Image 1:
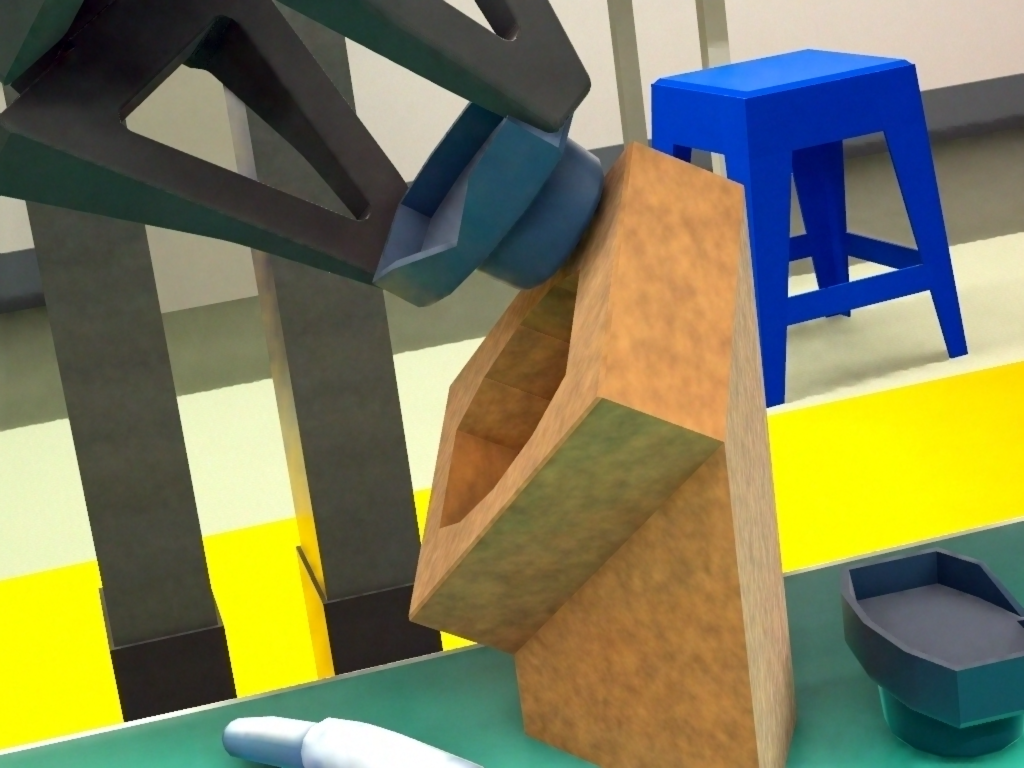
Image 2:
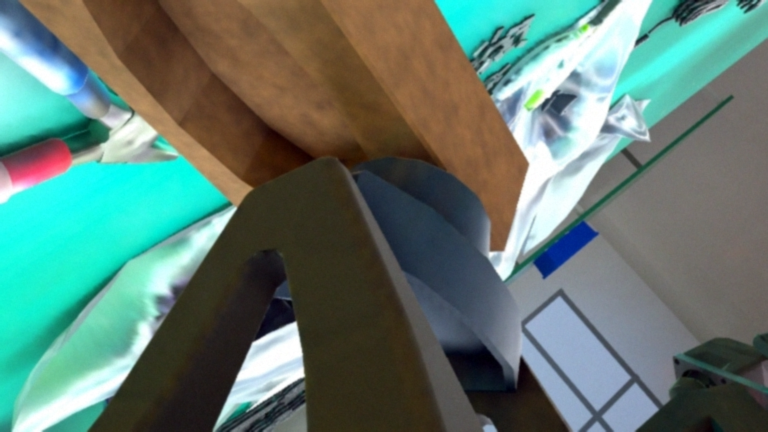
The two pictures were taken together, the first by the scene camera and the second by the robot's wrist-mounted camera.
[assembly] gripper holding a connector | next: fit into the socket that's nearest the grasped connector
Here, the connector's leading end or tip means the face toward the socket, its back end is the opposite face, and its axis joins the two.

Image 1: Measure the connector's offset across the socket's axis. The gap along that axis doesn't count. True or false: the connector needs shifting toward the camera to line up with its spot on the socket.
False

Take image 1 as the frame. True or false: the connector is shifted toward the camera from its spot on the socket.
True

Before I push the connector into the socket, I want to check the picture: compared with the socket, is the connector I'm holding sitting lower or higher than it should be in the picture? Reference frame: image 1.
higher

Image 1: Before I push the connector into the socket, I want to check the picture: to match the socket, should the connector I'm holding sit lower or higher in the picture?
lower

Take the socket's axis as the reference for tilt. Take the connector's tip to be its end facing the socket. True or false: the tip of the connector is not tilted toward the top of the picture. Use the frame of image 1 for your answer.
True

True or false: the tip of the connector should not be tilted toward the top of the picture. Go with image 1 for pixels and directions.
False
